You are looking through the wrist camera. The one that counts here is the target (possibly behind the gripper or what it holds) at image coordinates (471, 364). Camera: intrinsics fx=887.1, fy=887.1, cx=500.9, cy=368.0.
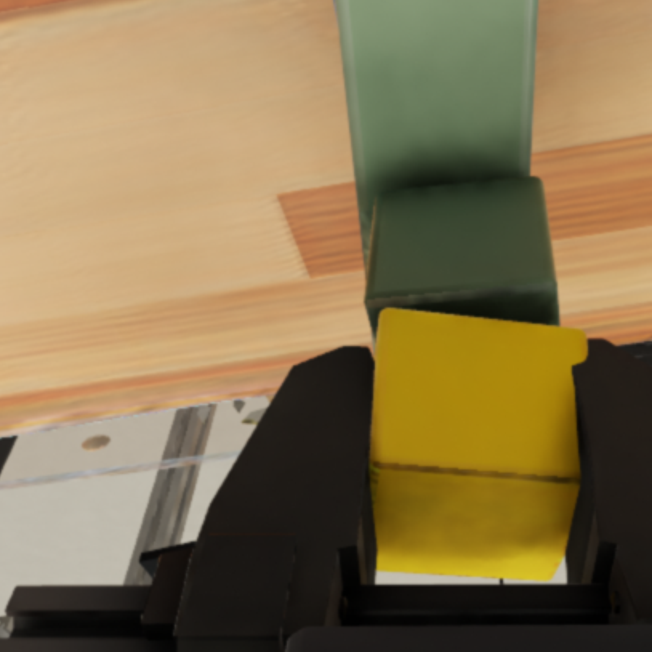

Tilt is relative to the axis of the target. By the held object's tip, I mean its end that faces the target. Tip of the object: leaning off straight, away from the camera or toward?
Toward
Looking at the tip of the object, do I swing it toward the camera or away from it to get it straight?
Away
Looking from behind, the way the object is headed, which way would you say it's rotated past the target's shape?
Clockwise.
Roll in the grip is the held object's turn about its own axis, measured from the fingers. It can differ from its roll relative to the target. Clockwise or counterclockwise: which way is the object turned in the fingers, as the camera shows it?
clockwise
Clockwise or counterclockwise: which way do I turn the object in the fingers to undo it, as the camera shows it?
counterclockwise
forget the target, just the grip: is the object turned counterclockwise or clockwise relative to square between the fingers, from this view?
clockwise
